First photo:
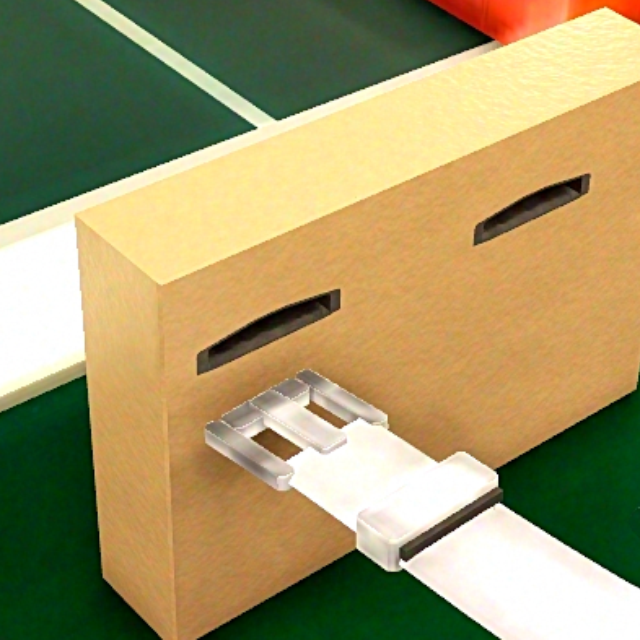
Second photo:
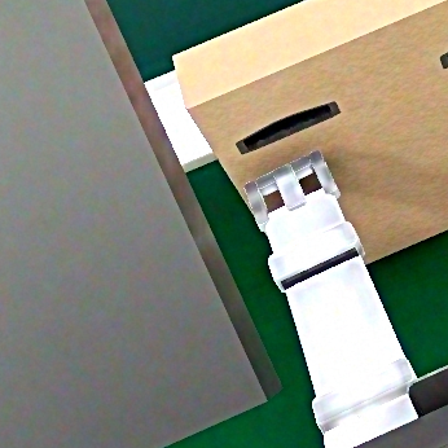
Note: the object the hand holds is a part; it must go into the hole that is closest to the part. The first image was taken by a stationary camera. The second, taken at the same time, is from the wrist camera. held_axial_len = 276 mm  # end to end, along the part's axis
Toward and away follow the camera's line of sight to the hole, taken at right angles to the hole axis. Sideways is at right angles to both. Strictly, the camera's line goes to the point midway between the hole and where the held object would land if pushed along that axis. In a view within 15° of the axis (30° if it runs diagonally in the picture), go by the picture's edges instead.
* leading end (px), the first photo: (254, 398)
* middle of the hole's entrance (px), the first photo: (270, 327)
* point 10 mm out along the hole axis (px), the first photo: (313, 362)
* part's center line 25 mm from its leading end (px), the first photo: (368, 476)
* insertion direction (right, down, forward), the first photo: [-0.66, -0.49, 0.58]
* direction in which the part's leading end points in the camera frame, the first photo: [-0.68, -0.39, 0.62]
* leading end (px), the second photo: (282, 167)
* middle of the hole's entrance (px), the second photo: (287, 126)
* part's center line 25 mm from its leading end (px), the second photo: (303, 229)
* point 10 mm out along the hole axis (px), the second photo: (296, 152)
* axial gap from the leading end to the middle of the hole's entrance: 3.5 mm
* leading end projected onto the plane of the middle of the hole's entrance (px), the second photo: (279, 158)
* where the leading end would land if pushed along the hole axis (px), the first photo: (240, 386)
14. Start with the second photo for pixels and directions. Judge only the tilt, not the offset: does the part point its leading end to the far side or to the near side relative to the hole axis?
far side
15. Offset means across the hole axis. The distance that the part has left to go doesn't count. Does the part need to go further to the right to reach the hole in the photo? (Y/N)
Y
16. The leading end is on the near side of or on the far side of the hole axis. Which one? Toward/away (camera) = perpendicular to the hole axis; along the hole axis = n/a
far side
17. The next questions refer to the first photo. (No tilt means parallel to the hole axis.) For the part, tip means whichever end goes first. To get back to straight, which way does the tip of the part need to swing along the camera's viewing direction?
Toward the camera
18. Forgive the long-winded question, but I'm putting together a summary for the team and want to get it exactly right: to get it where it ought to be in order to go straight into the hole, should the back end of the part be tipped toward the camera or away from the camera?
Away
